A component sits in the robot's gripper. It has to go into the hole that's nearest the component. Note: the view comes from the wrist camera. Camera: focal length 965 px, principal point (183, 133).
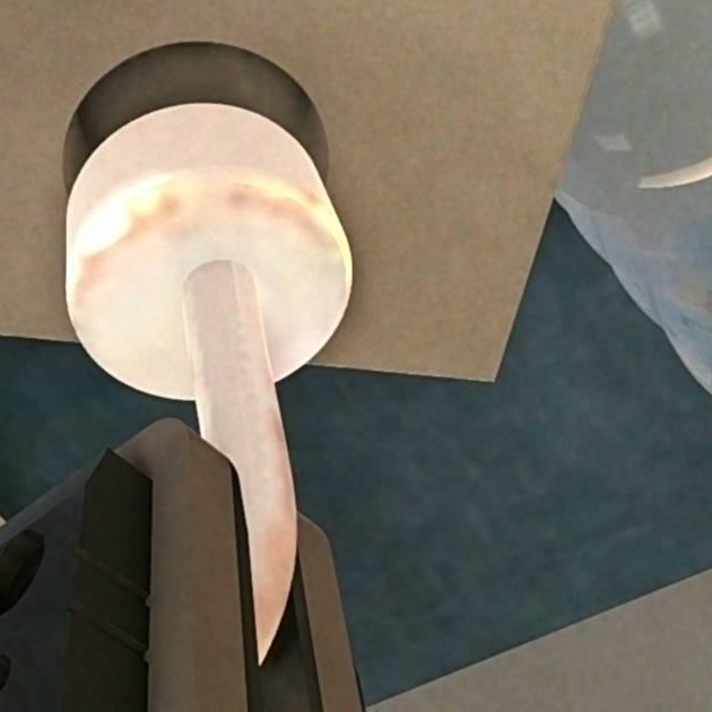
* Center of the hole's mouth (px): (195, 167)
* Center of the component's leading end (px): (195, 210)
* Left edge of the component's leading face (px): (69, 224)
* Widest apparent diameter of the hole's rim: 266 px
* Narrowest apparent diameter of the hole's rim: 237 px
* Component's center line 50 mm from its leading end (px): (264, 570)
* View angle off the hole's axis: 26 degrees
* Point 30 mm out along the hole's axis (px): (205, 309)
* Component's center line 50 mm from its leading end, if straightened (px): (214, 535)
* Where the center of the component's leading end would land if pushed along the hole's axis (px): (194, 201)
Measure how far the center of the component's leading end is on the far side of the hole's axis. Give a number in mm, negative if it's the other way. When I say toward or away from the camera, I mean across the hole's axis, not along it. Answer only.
5
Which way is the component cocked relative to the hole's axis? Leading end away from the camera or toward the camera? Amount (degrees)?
Toward, 5 degrees
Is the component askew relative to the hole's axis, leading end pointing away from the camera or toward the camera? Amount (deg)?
Toward, 5 degrees
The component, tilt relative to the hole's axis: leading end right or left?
Left
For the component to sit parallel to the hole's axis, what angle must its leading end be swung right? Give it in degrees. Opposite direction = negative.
4
